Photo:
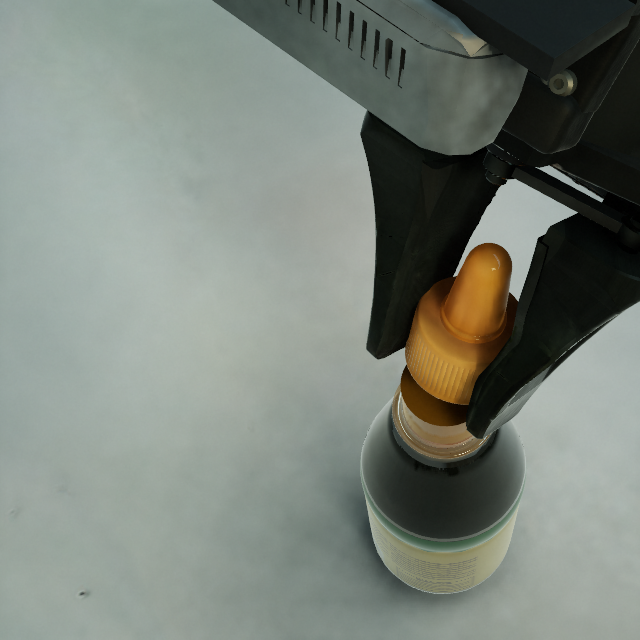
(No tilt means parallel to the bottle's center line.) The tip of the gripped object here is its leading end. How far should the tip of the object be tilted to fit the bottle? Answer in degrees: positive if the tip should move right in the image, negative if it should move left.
+8°
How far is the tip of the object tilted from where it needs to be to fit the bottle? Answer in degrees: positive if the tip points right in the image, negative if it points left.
-8°
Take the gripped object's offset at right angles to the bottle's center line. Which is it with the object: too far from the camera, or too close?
Too far from the camera, 5.5 mm.
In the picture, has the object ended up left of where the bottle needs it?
No
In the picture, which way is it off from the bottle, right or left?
right
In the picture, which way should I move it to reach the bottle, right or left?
left
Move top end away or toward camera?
toward
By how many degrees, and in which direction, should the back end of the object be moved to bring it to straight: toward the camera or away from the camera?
11°, toward the camera
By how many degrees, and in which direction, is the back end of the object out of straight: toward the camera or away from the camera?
11°, away from the camera
